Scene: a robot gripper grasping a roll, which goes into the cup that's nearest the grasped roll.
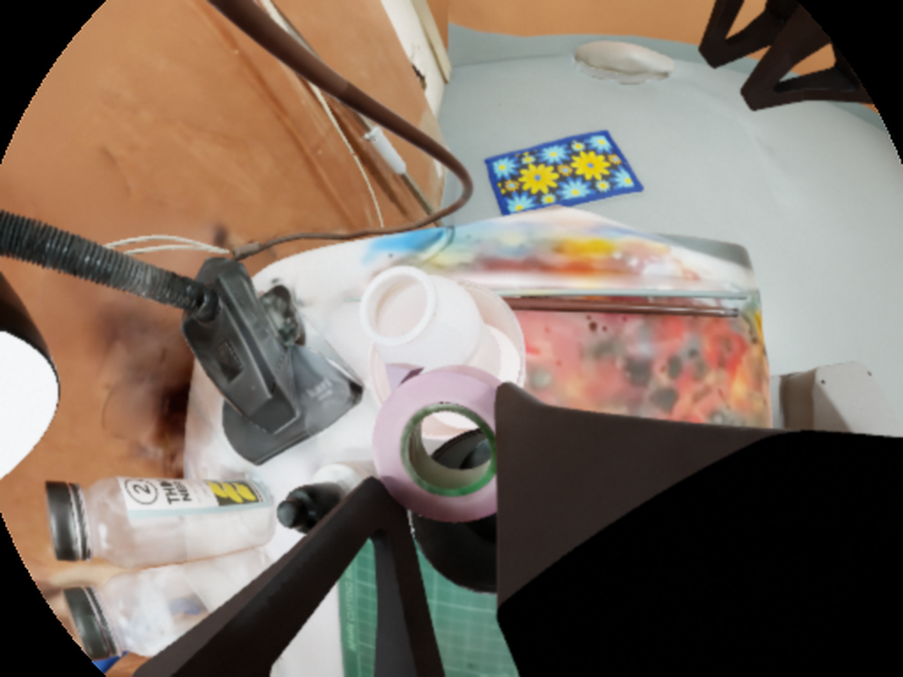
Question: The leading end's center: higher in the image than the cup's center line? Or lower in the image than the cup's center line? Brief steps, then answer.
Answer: Leading end at (459, 434), cup at (495, 516)
Gap along the axis ≈ 17.8 mm
Pushed straight in, it lands at (472, 434)
Its miss has a component of 82.4 px up in the image
Scale that way ≈ 2.77 px/mm
Offset = 82.4 / 2.77 = 29.7 mm
=> higher
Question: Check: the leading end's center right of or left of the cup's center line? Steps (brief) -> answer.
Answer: Leading end at (459, 434), cup at (495, 516)
Gap along the axis ≈ 17.8 mm
Pushed straight in, it lands at (472, 434)
Its miss has a component of 23.4 px left
Scale that way ≈ 2.82 px/mm
Offset = 23.4 / 2.82 = 8.3 mm
=> left
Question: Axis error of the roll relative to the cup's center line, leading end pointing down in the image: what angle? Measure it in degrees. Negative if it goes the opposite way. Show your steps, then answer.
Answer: Leading end at (459, 434)
10 mm back along its center line: (451, 443)
If it were straight, that would be at (449, 434)
The difference has a component of 8.9 px down in the image
At about 3.59 px/mm, that's 8.9 / 3.59 = 2.5 mm
Its tail end leans asin(2.5 / 10) = 14° that way, so its leading end points up in the image
=> -14
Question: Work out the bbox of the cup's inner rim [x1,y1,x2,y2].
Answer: [411, 429, 586, 593]
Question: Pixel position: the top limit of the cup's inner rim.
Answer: (495, 428)
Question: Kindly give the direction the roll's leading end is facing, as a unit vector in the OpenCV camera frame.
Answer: [0.22, 0.03, 0.98]
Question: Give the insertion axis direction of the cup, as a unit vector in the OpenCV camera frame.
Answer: [0.28, 0.27, 0.92]
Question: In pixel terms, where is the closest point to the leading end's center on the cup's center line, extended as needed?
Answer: (486, 530)
